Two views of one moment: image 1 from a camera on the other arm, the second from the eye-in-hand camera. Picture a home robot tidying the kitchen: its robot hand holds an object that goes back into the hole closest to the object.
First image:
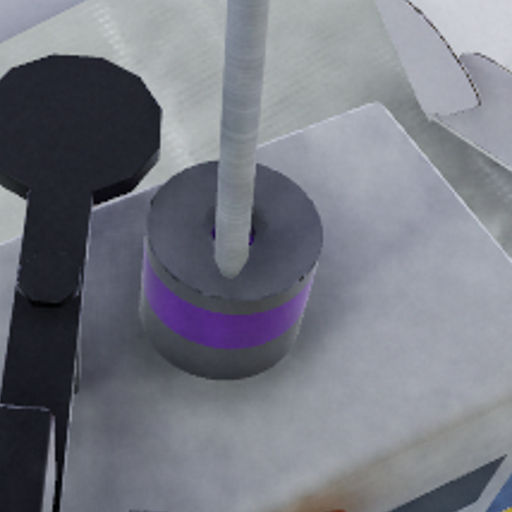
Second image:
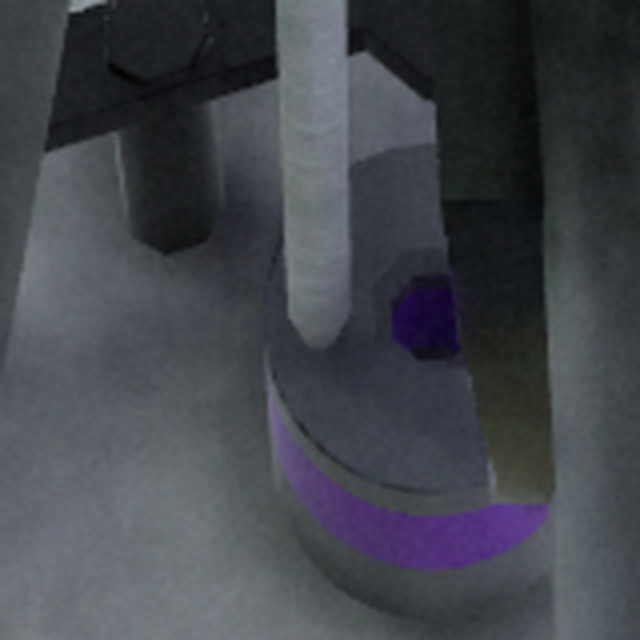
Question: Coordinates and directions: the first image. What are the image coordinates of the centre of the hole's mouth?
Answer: [234, 226]
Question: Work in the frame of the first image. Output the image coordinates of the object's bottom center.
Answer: [229, 272]
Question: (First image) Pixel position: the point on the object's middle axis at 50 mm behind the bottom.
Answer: [247, 16]
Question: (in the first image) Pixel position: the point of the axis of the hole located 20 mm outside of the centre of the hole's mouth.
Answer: [249, 141]
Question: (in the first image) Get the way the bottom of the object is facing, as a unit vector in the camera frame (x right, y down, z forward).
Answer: [0.04, 0.58, 0.81]
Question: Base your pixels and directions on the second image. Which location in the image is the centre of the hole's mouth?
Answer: [433, 308]
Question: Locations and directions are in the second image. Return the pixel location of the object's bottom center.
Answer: [320, 333]
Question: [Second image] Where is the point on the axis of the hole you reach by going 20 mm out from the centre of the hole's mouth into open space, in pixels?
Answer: [434, 182]
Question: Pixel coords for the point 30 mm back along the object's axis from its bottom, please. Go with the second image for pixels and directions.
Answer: [313, 113]
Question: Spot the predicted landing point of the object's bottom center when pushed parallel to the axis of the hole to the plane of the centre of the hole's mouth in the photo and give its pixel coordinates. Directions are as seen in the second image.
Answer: [320, 338]
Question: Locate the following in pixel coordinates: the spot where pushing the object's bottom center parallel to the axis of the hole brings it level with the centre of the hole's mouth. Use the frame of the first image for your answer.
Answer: [229, 275]
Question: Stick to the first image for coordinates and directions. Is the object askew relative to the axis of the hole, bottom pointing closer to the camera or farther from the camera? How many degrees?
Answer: closer, 1°
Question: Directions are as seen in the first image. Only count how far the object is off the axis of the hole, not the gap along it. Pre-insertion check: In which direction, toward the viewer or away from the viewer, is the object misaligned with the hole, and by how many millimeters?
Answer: Toward the viewer, 9.5 mm
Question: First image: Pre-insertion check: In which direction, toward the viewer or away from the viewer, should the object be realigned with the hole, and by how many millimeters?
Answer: Away from the viewer, 9.5 mm
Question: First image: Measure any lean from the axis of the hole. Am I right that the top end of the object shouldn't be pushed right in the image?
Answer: No
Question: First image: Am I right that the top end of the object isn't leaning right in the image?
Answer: Yes
